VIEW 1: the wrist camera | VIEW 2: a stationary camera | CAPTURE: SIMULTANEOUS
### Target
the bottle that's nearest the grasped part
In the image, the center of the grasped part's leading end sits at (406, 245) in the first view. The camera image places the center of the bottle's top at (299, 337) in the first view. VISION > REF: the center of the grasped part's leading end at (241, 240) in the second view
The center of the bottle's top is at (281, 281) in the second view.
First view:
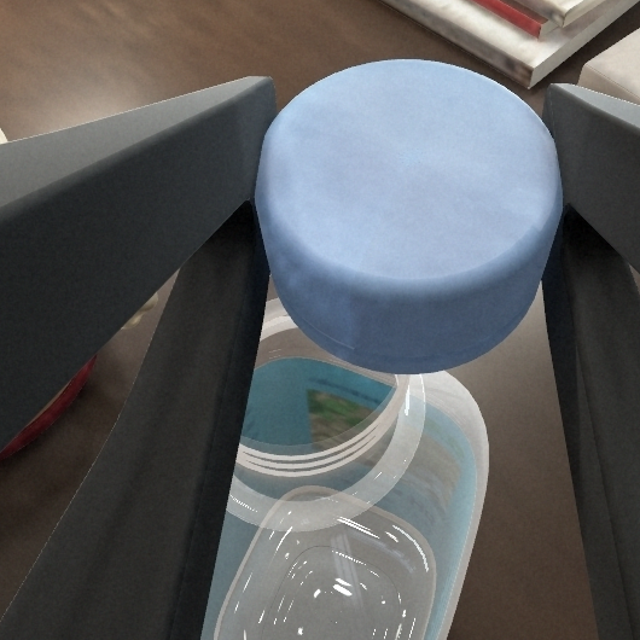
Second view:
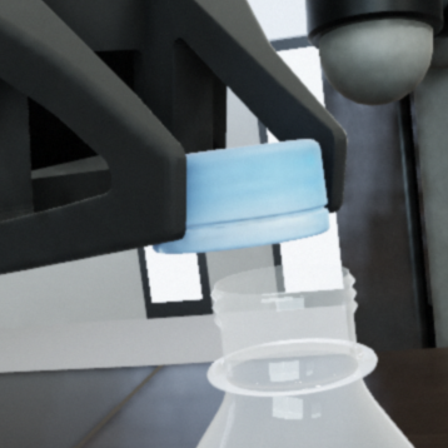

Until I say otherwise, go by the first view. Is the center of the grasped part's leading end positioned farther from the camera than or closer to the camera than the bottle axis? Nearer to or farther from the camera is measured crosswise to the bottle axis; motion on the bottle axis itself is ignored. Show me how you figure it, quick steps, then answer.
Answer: The first view: bottom at (406, 245), bottle at (299, 337)
The second view: bottom at (241, 240), bottle at (281, 281)
Let g be the gap along the axis, d the offset away from the first view's camera, and s the offset to the right in the first view
s ≈ 12.3 mm
In the first view it looks 8.2 mm out along the axis: 0.48 g + 0.87 d - 0.13 s = 8.2
In the second view it looks 7.7 mm out along the axis: 0.98 g - 0.15 d - 0.13 s = 7.7
Solving: g = 10.3 mm, d = 5.6 mm
So: farther

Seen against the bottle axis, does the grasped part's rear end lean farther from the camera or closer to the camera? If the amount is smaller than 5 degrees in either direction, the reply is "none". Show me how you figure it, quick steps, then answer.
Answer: Bottom at (406, 245)
10 mm back along its center line: (408, 192)
If it were straight, that would be at (411, 188)
The difference has a component of 4.1 px closer to the camera
At about 7.43 px/mm, that's 4.1 / 7.43 = 0.6 mm
Its rear end leans asin(0.6 / 10) = 3° that way, so its bottom points farther from the camera
So: none

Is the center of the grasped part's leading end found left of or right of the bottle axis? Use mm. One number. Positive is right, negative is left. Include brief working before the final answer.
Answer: Bottom at (406, 245), bottle at (299, 337)
Gap along the axis ≈ 10.3 mm
Pushed straight on, it lands at (401, 294)
Its miss has a component of 102.1 px right
Scale that way ≈ 8.28 px/mm
Offset = 102.1 / 8.28 = 12.3 mm
So: 12.3

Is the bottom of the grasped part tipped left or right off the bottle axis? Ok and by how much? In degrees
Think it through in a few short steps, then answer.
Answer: Bottom at (406, 245)
10 mm back along its center line: (408, 192)
If it were straight, that would be at (411, 188)
The difference has a component of 3.4 px left
At about 9.64 px/mm, that's 3.4 / 9.64 = 0.4 mm
Its rear end leans asin(0.4 / 10) = 2° that way, so its bottom points right
So: 2 degrees right
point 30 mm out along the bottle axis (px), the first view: (280, 166)
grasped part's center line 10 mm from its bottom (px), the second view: (234, 183)
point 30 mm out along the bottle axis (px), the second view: (262, 120)
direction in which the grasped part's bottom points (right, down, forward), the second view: [0.13, 0.99, 0.09]
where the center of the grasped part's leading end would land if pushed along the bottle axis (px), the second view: (248, 298)

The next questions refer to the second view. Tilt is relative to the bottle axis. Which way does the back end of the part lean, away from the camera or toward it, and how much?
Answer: Away from the camera, 4 degrees.

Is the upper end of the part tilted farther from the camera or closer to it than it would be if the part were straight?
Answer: farther
